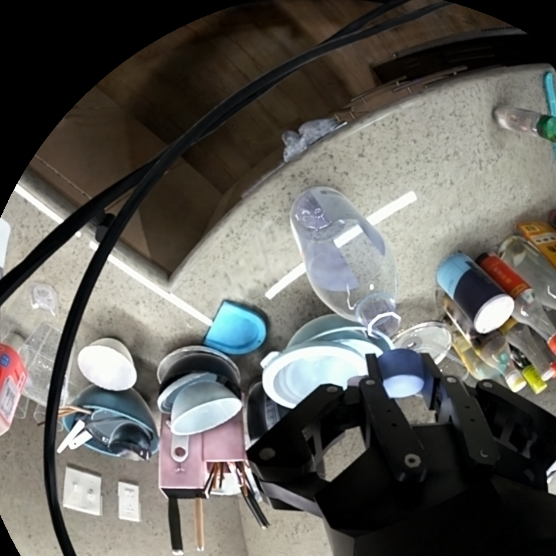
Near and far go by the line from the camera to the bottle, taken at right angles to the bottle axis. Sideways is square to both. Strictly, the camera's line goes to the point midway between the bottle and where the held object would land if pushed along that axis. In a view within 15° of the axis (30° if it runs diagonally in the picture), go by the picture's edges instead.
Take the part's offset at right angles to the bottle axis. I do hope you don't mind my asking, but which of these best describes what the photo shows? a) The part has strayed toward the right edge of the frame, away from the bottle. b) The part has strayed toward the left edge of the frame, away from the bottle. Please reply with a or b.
b

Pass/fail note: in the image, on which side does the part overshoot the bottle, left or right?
Left

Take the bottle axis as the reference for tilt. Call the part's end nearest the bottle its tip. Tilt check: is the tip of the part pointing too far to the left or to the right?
right

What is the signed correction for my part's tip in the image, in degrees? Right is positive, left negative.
-16°

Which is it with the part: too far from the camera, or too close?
Too far from the camera, 8 mm.
